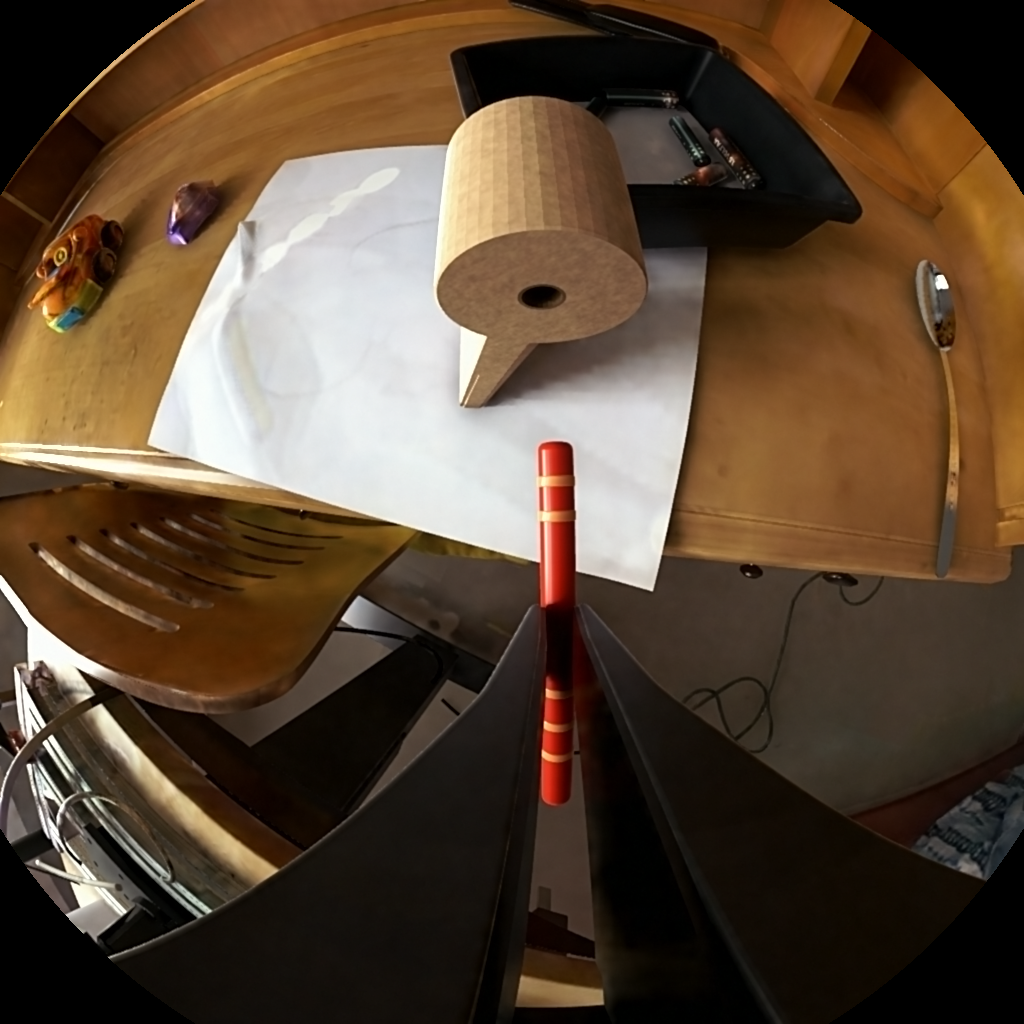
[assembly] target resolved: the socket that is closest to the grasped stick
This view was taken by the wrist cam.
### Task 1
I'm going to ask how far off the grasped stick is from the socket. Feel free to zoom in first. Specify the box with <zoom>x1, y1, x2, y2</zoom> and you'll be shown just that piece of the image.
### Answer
<zoom>330, 160, 770, 600</zoom>
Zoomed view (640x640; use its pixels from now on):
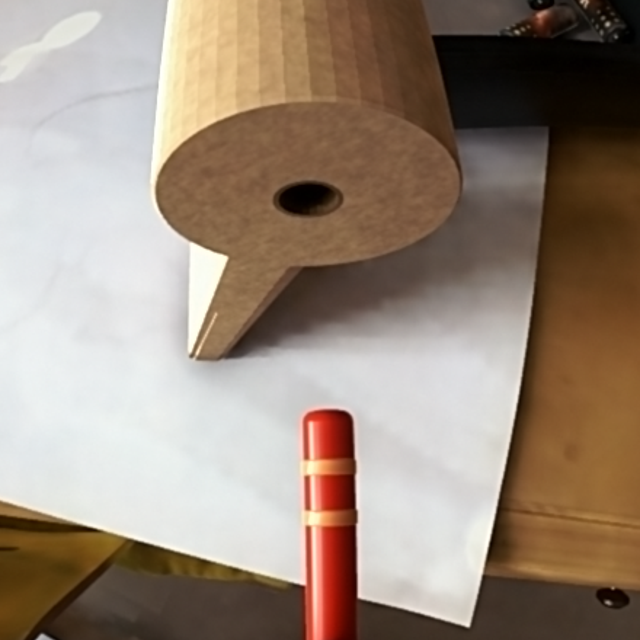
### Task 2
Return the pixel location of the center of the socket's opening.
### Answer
(308, 200)
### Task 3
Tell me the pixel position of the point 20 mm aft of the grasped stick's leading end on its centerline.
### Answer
(331, 555)
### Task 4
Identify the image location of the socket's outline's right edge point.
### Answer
(338, 199)
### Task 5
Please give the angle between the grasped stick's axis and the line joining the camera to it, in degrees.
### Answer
83
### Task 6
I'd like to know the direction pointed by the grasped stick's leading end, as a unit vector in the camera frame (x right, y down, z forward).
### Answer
[-0.03, -1.00, -0.04]
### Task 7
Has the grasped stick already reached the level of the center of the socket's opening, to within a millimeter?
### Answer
no
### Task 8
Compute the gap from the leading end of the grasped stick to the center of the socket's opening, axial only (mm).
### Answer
32.7
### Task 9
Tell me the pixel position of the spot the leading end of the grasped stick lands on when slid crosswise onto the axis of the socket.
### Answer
(317, 407)
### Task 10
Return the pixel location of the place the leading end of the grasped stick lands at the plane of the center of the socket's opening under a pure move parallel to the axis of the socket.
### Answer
(317, 207)
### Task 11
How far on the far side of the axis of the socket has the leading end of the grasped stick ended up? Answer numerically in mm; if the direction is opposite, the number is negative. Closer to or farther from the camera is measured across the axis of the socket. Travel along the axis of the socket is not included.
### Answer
2.3
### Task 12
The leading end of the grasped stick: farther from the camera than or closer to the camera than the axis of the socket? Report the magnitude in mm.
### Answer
2.3 mm farther
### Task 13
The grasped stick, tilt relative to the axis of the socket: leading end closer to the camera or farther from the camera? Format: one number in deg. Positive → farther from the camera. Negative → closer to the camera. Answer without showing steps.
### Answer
-6
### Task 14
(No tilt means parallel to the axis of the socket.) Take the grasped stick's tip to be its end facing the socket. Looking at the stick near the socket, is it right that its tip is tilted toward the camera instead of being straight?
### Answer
Yes
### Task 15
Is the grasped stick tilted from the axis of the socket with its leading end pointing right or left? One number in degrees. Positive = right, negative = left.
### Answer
0
